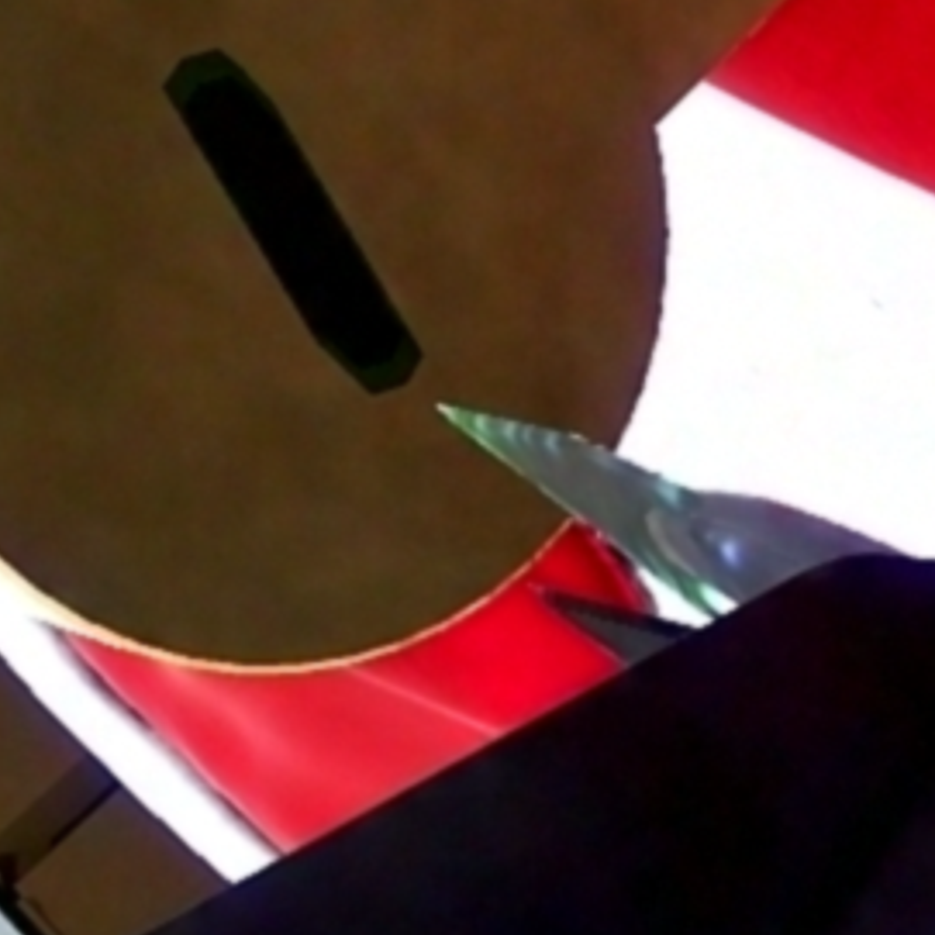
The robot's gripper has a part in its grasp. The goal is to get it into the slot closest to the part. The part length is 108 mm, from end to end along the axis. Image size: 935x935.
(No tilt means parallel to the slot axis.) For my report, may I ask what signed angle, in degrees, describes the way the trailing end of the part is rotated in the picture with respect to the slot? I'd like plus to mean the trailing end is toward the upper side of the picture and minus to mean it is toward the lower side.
-10°
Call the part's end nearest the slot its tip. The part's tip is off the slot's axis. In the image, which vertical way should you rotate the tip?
Down
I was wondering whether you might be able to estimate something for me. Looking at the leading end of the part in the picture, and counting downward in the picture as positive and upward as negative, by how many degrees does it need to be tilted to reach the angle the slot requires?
+10°
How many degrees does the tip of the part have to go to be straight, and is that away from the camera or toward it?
2°, toward the camera
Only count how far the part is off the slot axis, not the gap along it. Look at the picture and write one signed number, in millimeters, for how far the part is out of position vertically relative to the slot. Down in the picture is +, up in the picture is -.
+16.6 mm
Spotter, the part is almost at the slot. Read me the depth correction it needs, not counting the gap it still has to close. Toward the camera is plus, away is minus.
+9.4 mm
